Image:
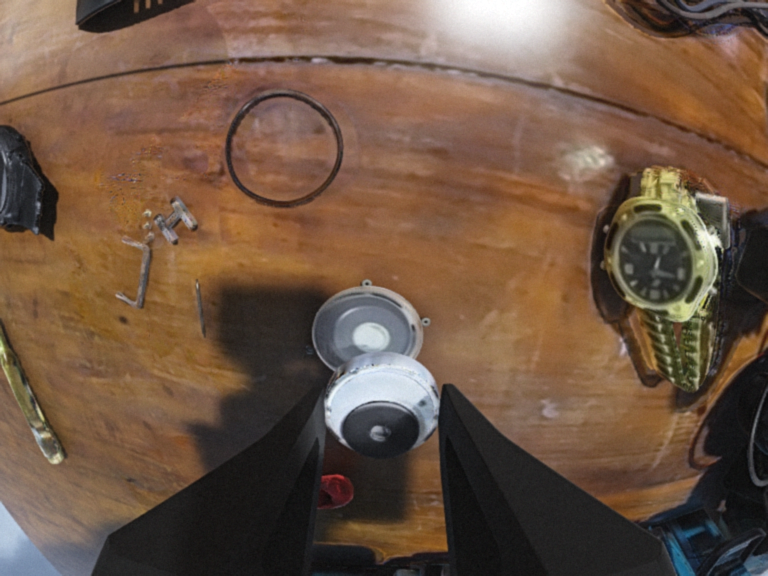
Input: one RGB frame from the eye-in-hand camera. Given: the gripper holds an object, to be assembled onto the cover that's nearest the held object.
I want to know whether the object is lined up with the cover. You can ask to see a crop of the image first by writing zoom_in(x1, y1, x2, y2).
zoom_in(240, 230, 530, 520)
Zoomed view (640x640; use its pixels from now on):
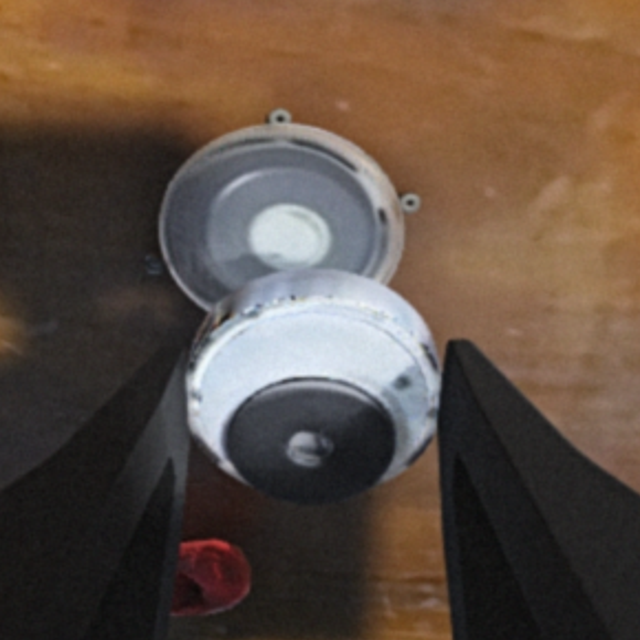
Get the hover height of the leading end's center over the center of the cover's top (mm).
33
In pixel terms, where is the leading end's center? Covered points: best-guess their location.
(313,376)
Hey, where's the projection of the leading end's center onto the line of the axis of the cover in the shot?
(275,360)
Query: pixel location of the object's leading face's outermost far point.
(306,467)
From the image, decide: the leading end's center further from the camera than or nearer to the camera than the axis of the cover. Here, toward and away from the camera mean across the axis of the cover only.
Further
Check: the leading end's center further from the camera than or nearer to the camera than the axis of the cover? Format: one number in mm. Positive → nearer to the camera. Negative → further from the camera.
-2
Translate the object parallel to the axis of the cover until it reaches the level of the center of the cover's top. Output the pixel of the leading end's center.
(318,259)
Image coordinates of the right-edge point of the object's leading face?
(437,381)
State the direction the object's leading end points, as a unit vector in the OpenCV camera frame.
[0.00, -0.34, 0.94]
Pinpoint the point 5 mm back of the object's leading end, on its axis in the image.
(313,397)
